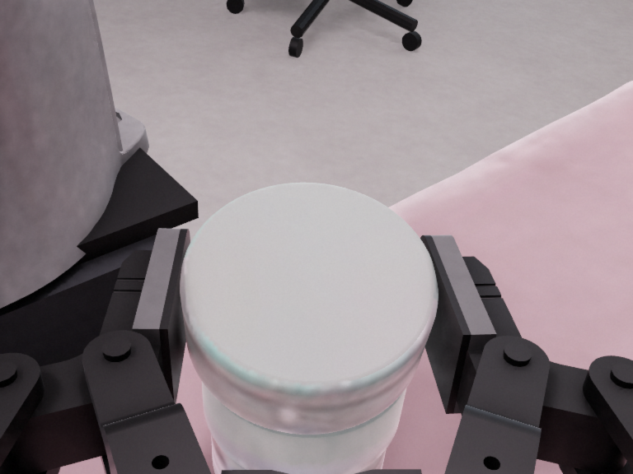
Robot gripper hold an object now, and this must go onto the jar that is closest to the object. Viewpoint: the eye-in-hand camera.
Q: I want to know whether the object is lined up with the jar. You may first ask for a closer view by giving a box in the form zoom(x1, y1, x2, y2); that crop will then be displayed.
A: zoom(120, 84, 510, 474)
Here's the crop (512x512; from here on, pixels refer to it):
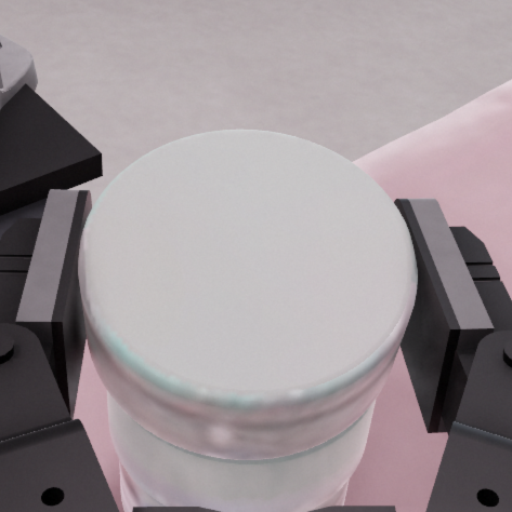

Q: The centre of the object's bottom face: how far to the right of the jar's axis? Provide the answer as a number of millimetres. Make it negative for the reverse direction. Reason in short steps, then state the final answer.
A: Leading end at [243, 314], jar at [244, 348]
Gap along the axis ≈ 9.0 mm
Pushed straight on, it lands at [240, 348]
Its miss has a component of 3.9 px to the left
Scale that way ≈ 5.4 px/mm
Offset = 3.9 / 5.4 = 0.7 mm
Answer: -0.7

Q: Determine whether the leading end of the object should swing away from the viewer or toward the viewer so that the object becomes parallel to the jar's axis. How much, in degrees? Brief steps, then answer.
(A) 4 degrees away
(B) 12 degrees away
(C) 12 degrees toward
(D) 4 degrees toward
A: Leading end at [243, 314]
20 mm back along its center line: [250, 248]
If it were straight, that would be at [250, 229]
The difference has a component of 16.4 px toward the viewer
At about 3.98 px/mm, that's 16.4 / 3.98 = 4.1 mm
Its upper end leans asin(4.1 / 20) = 12° that way, so its leading end points away from the viewer
Answer: C
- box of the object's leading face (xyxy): [86, 198, 396, 461]
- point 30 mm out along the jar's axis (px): [255, 224]
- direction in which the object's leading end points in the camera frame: [-0.07, 0.63, 0.77]
